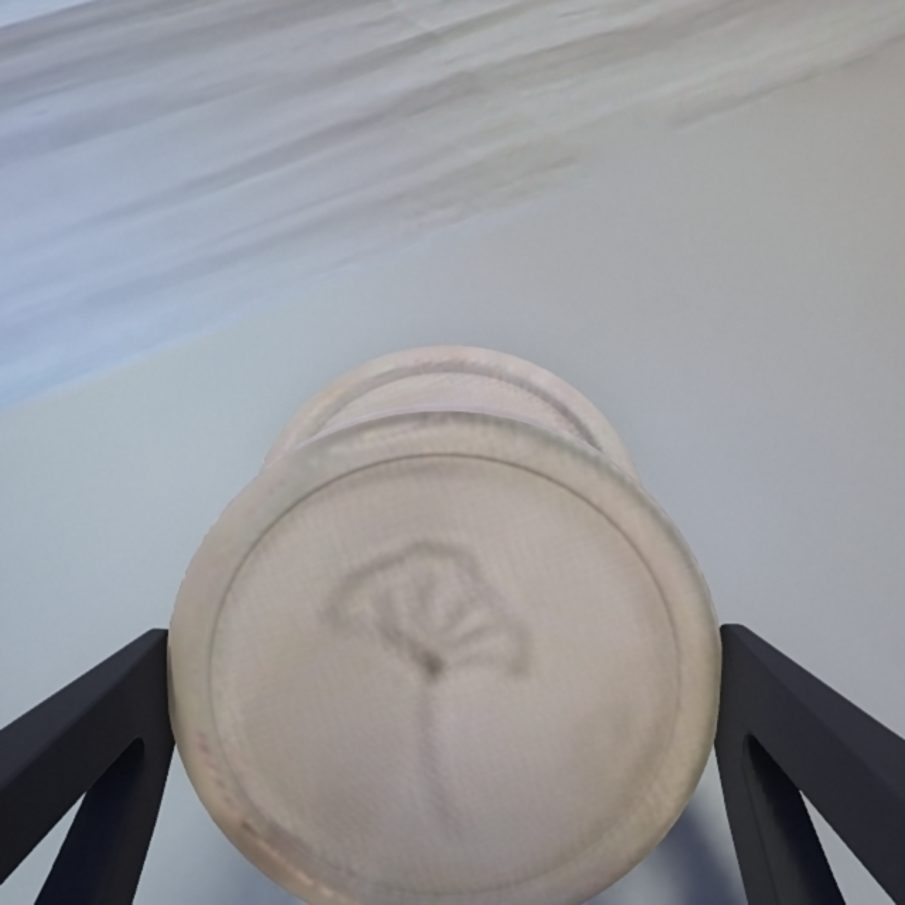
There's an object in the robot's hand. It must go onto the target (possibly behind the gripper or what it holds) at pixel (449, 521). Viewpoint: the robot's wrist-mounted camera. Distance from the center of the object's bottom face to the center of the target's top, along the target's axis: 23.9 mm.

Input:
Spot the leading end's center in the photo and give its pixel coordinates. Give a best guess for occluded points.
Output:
(444, 663)
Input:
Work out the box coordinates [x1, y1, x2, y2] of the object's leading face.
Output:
[185, 403, 706, 898]
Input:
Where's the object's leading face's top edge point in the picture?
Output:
(443, 402)
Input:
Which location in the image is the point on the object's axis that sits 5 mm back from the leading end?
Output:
(444, 677)
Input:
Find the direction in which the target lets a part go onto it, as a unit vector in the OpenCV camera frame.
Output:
[-0.01, 0.37, 0.93]
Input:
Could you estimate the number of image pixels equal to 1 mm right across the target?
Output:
5.2
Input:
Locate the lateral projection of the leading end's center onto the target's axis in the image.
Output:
(450, 480)
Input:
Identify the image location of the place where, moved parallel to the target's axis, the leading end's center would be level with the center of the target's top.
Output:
(444, 678)
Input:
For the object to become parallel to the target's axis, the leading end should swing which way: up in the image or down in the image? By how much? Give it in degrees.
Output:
down, 30°
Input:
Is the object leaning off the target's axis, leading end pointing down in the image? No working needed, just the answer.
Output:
no
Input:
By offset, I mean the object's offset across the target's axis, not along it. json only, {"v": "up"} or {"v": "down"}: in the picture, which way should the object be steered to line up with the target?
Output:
{"v": "up"}
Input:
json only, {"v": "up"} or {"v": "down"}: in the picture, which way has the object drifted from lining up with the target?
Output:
{"v": "down"}
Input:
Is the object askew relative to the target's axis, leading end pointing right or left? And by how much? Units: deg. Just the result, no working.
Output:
right, 1°
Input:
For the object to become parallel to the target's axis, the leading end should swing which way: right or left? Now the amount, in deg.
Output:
left, 1°
